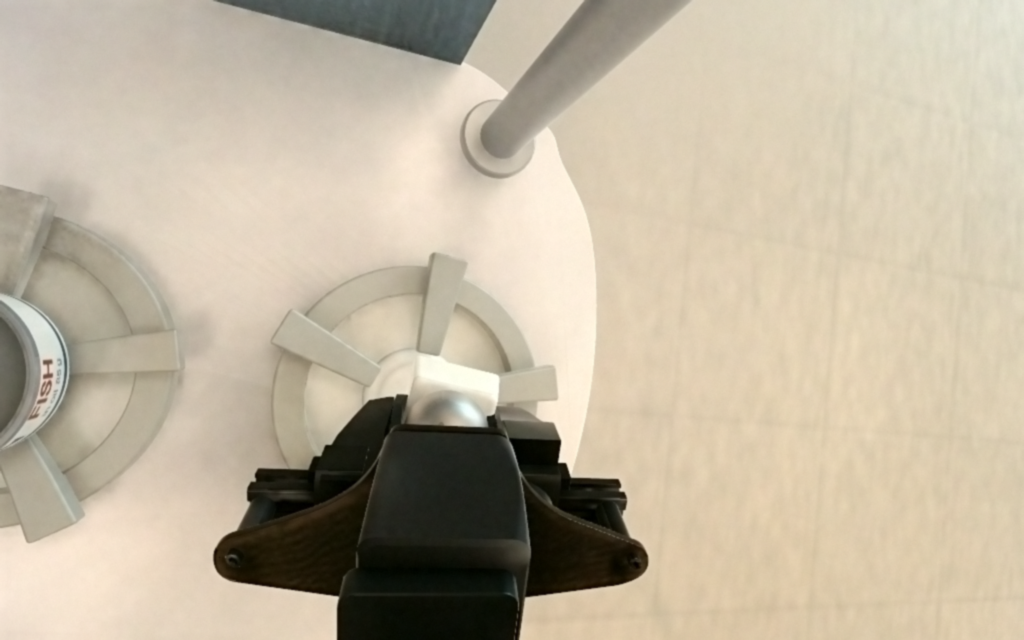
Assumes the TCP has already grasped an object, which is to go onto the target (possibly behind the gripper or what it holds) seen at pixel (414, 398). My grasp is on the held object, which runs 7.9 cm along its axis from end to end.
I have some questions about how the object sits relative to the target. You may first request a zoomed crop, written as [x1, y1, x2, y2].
[340, 300, 550, 510]
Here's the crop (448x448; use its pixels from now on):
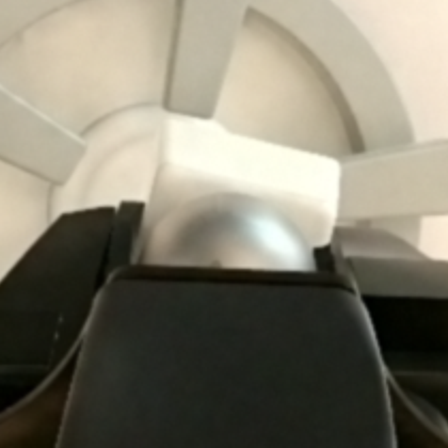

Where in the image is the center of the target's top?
(158, 209)

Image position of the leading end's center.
(229, 229)

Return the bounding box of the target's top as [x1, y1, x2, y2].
[81, 133, 232, 285]

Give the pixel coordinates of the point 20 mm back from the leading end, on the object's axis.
(228, 241)

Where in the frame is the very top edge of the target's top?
(158, 133)

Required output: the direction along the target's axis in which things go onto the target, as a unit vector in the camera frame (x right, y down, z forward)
[-0.31, 0.02, 0.95]

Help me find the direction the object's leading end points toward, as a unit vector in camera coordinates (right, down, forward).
[-0.10, 0.04, 0.99]

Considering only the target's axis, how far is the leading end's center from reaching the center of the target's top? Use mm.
Can't tell exactly from nearly end-on: probably 43 to 73 mm. A look from the side would help.

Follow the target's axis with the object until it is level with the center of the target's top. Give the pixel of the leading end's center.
(185, 202)

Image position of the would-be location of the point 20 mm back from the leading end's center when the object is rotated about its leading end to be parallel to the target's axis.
(252, 243)

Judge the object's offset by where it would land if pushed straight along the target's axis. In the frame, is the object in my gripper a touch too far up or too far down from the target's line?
up

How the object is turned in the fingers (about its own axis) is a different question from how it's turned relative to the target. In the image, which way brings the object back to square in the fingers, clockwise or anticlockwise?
anticlockwise

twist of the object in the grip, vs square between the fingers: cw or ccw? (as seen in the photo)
cw

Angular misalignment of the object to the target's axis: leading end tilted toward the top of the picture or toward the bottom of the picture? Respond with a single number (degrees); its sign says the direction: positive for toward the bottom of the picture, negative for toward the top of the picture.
+1

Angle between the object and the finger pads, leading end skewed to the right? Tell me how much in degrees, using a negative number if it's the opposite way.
+1

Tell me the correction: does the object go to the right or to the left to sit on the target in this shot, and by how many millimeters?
To the left, 6.3 millimeters

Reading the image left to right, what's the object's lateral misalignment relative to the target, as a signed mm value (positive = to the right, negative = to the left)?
+6.3 mm

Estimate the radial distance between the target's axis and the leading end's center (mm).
6.4
